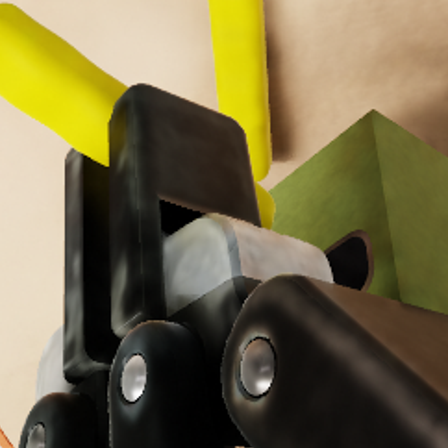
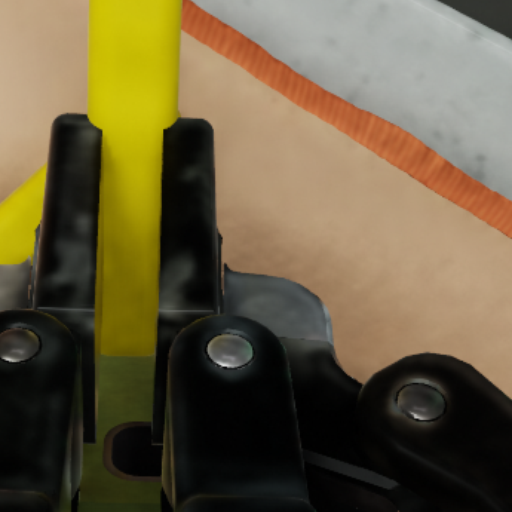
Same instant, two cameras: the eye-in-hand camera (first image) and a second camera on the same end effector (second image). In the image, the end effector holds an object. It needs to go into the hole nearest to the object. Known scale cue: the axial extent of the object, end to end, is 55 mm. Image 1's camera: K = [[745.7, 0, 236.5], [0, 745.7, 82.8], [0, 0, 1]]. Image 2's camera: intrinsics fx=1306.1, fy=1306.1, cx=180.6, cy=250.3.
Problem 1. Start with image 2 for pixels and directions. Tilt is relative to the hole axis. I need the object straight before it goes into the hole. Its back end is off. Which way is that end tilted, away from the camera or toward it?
Away from the camera.

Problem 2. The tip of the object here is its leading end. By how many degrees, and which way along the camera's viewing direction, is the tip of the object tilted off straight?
10° toward the camera

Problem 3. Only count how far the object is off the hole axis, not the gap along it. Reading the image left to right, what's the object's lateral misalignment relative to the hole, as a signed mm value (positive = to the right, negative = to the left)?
-4.3 mm

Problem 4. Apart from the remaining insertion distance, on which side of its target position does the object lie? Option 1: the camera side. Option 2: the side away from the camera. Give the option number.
2

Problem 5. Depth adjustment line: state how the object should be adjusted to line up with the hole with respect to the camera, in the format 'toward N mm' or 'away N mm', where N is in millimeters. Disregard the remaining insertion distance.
toward 4.1 mm

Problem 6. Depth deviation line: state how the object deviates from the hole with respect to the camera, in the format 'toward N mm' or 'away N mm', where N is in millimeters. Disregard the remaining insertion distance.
away 4.1 mm
